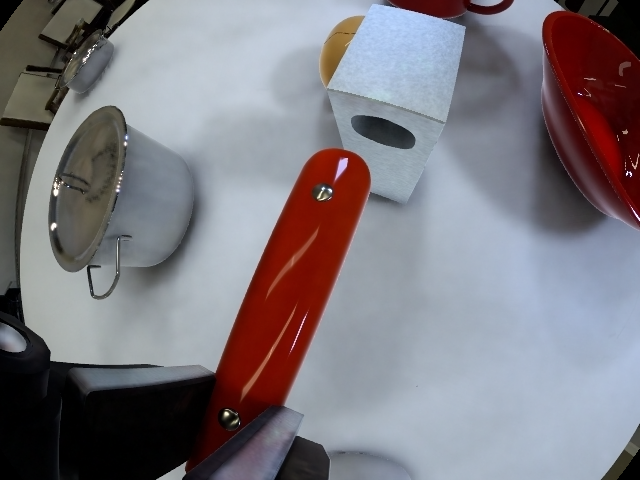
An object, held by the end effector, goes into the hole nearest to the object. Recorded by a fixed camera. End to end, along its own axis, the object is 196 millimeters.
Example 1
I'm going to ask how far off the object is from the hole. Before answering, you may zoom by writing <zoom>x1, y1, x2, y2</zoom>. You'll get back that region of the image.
<zoom>120, 40, 510, 430</zoom>
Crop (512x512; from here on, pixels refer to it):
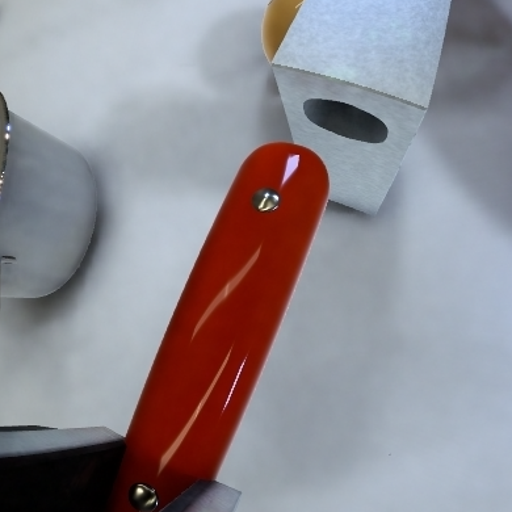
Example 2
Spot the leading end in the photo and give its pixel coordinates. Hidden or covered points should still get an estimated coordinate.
(296, 153)
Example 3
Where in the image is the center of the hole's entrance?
(345, 121)
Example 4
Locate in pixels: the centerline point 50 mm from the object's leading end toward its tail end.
(195, 398)
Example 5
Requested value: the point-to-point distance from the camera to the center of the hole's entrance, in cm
8.0 cm
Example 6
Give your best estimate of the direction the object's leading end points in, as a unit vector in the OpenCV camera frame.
[0.35, -0.87, 0.34]
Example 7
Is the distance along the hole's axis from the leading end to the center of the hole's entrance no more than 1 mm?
No
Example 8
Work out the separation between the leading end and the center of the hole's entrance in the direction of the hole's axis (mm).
12.8 mm
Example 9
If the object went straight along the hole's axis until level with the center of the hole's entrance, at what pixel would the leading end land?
(317, 103)
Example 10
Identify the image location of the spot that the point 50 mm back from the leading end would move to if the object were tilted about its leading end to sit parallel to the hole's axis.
(205, 380)
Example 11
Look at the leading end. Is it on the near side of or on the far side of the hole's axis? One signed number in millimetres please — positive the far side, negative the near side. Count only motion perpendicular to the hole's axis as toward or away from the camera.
-3.1
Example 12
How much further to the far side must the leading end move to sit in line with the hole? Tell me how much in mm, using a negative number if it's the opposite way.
3.1
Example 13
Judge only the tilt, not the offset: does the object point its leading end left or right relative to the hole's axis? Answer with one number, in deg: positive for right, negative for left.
-1
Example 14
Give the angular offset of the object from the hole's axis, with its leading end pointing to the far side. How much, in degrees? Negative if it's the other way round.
19
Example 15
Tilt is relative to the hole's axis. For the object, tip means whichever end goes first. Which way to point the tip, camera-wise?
Toward the camera.
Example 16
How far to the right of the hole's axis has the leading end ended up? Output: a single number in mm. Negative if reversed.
-7.0
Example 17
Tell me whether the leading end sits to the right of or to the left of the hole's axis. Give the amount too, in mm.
Left, 7.0 mm
